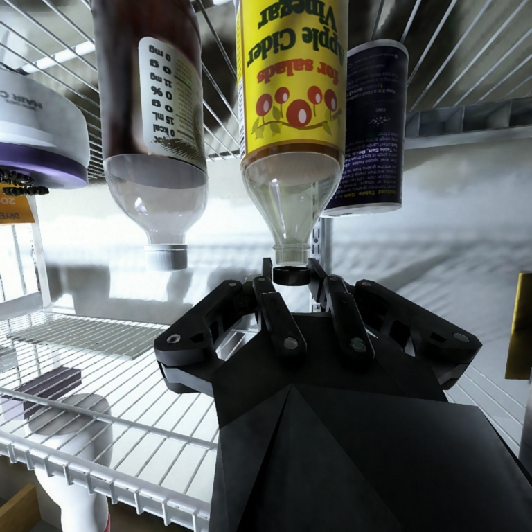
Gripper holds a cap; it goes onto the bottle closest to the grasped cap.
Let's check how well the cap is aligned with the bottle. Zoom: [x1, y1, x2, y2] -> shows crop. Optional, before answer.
[250, 220, 350, 320]
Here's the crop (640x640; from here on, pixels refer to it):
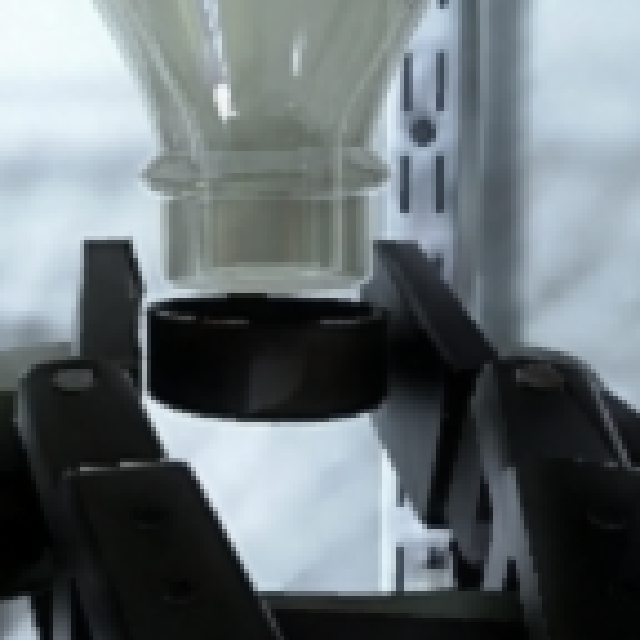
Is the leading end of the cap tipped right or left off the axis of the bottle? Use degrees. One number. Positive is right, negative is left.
1
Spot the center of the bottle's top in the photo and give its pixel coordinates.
[263, 282]
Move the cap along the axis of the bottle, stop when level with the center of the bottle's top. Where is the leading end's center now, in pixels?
[266, 274]
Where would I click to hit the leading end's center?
[266, 307]
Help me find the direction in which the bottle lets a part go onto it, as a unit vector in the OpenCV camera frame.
[-0.02, -0.99, -0.12]
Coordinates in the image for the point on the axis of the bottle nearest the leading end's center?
[263, 317]
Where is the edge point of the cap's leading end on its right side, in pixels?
[391, 310]
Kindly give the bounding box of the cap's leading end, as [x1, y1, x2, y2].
[144, 293, 390, 324]
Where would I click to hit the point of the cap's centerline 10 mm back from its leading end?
[264, 386]
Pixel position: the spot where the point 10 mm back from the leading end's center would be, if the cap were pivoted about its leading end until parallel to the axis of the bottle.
[266, 386]
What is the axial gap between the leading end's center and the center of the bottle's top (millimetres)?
4.1 mm
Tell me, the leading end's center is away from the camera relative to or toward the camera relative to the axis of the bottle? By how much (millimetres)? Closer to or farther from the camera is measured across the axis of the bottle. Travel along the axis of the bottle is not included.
Unclear from this view: somewhere between 3.0 mm toward and 17.0 mm away. A closer look or another angle would help.
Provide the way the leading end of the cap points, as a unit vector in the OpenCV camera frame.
[0.00, -0.99, -0.12]
